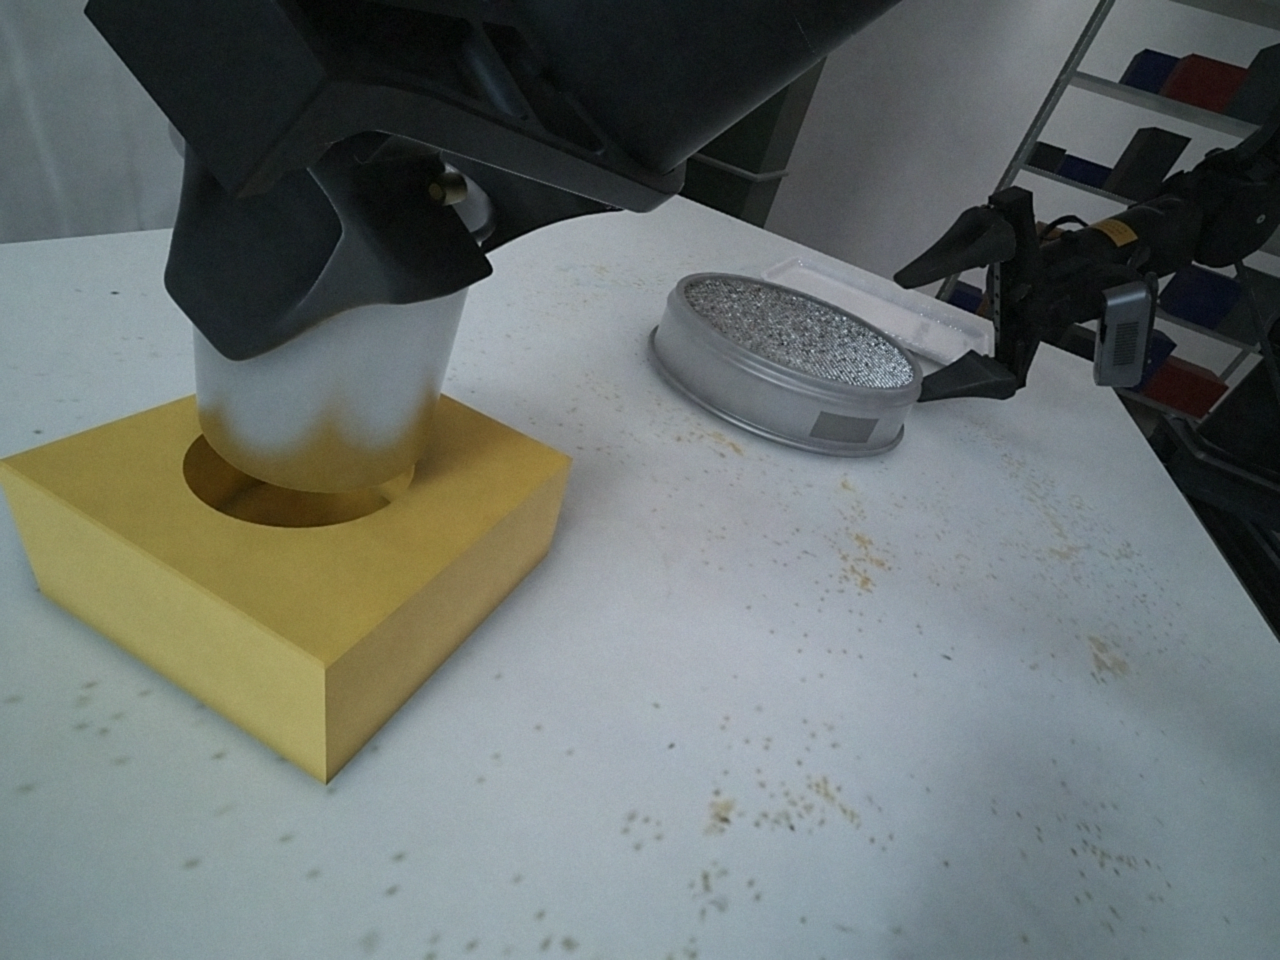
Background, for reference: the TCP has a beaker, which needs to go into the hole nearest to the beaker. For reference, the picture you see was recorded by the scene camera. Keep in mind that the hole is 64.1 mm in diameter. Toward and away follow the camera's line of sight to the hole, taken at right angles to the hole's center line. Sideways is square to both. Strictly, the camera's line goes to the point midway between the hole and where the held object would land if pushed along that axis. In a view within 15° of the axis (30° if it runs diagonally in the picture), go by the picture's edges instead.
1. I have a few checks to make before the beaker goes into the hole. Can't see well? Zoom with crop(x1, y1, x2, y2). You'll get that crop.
crop(80, 30, 590, 540)
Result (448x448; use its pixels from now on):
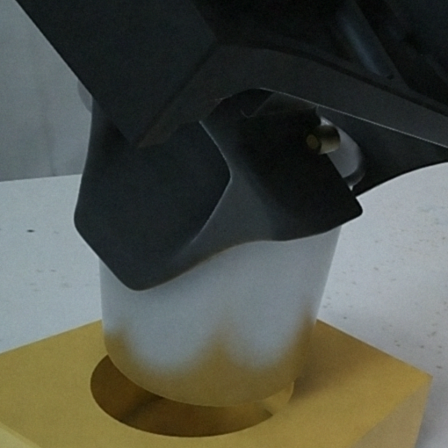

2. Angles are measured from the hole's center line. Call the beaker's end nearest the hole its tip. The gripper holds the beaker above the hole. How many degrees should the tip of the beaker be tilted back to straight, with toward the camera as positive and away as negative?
+6°

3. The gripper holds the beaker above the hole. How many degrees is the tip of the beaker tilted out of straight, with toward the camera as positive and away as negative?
-6°

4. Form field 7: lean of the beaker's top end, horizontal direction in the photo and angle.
Right, 5°

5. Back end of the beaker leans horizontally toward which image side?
Right
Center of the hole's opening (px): (199, 377)
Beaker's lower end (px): (211, 348)
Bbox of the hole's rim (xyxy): [90, 330, 293, 437]
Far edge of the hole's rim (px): (199, 330)
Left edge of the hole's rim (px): (90, 378)
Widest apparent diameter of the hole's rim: 203 px
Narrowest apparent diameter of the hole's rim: 107 px
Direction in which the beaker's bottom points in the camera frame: [-0.38, 0.72, 0.58]
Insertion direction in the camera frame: [-0.27, 0.79, 0.55]

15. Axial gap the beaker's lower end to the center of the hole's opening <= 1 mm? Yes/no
No
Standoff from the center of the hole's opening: 12 mm
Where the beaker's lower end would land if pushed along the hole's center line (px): (212, 376)
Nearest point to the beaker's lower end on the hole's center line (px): (198, 349)
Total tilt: 8°
